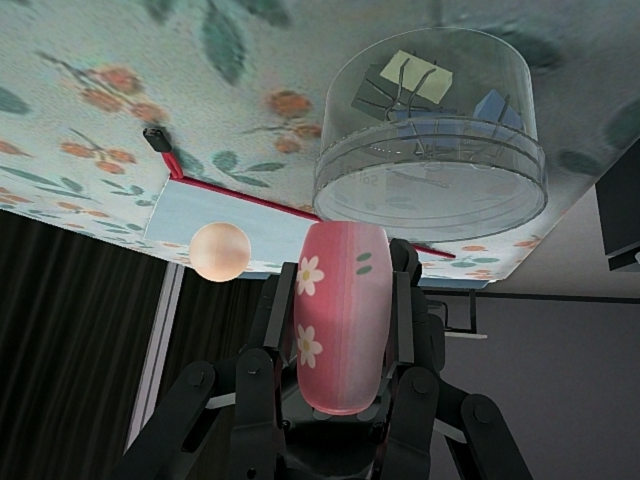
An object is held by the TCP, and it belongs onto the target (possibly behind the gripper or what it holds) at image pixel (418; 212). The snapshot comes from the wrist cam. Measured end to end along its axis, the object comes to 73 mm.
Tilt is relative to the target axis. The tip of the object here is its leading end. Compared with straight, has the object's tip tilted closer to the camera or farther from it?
Closer to the camera.

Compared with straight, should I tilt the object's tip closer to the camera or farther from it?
Farther from the camera.
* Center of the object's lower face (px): (346, 230)
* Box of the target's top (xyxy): [311, 157, 549, 242]
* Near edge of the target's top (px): (436, 156)
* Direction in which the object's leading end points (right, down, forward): [0.07, -0.98, 0.19]
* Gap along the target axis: 10.3 mm
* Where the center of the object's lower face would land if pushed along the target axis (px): (348, 208)
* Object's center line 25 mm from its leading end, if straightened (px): (342, 287)
